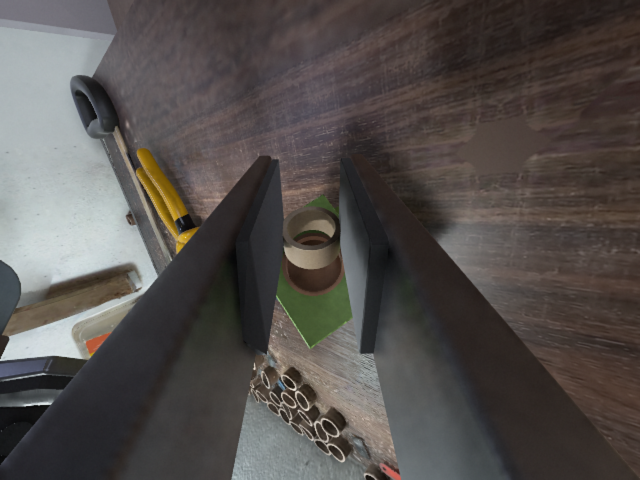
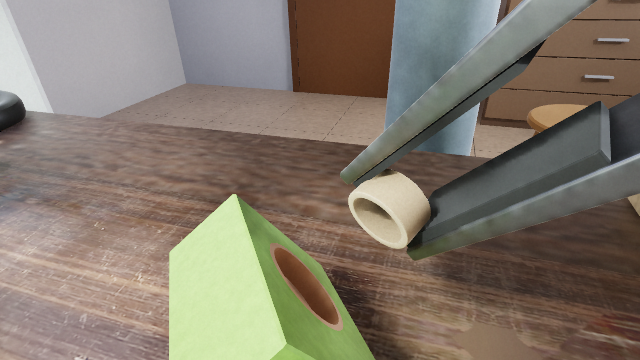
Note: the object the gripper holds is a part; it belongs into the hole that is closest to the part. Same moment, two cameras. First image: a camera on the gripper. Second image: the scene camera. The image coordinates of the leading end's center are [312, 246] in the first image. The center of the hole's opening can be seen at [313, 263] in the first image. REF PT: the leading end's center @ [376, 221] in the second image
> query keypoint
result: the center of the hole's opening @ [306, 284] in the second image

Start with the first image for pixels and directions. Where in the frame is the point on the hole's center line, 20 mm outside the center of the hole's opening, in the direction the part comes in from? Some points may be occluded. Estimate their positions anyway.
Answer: [312, 254]
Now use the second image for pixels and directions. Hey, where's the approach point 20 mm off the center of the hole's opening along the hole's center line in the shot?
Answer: [361, 234]
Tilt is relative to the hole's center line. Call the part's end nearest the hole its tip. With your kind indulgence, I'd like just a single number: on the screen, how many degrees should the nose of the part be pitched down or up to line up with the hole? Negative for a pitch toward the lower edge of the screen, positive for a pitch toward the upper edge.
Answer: +4°
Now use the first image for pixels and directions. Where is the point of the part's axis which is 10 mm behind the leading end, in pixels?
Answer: [311, 228]
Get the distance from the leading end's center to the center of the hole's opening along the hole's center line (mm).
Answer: 25.4
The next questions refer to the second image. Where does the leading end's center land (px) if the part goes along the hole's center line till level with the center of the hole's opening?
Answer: [307, 282]
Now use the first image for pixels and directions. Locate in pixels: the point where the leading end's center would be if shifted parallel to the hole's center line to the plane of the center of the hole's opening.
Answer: [314, 259]
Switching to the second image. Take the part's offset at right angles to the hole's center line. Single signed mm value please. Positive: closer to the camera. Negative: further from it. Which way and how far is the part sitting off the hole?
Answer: -1.6
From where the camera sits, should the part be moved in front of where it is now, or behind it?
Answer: in front
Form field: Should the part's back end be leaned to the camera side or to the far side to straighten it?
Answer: The back end should be leaned 25° to the camera side.
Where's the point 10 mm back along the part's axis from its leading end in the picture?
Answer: [397, 198]
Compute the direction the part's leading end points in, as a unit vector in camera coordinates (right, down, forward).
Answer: [-0.68, 0.61, -0.40]
